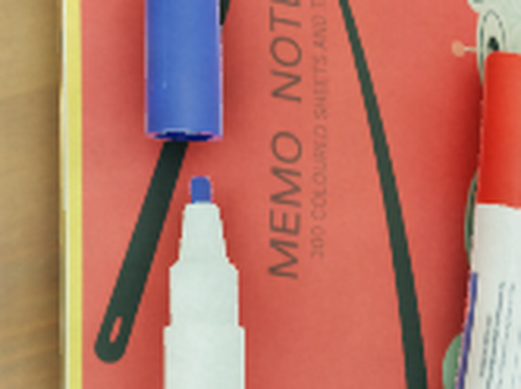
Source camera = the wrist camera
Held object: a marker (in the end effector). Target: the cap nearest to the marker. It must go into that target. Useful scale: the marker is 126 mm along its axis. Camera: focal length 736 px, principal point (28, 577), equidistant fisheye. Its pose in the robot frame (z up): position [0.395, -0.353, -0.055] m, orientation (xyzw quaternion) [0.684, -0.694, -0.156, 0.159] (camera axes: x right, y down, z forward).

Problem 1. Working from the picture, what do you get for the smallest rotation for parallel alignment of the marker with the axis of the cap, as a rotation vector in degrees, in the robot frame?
[0, -14, 0]

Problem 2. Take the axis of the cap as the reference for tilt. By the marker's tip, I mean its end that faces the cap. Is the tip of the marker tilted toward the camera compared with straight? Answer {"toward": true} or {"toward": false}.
{"toward": false}

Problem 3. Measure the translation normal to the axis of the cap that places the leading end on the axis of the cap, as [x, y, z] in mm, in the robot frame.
[0.1, 1.1, -9.0]

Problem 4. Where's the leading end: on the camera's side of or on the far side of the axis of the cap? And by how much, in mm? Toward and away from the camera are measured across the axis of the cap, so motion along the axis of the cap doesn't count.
Hard to tell from this view: somewhere between 21.0 mm to the camera's side and 2.0 mm to the camera's side. I'd look again from closer, or from another side.

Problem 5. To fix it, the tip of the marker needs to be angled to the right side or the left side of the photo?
It needs to be angled to the right side.

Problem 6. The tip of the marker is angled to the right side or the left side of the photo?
It is angled to the left side.
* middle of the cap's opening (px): (184, 136)
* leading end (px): (200, 177)
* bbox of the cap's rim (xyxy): [152, 131, 215, 140]
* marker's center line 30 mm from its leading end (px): (204, 333)
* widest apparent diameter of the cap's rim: 63 px
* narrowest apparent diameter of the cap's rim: 9 px
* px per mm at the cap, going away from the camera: 0.7
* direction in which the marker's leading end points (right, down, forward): [-0.01, -0.98, -0.20]
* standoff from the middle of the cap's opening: 9.2 mm
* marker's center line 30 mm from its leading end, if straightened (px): (196, 333)
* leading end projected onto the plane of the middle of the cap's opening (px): (200, 130)
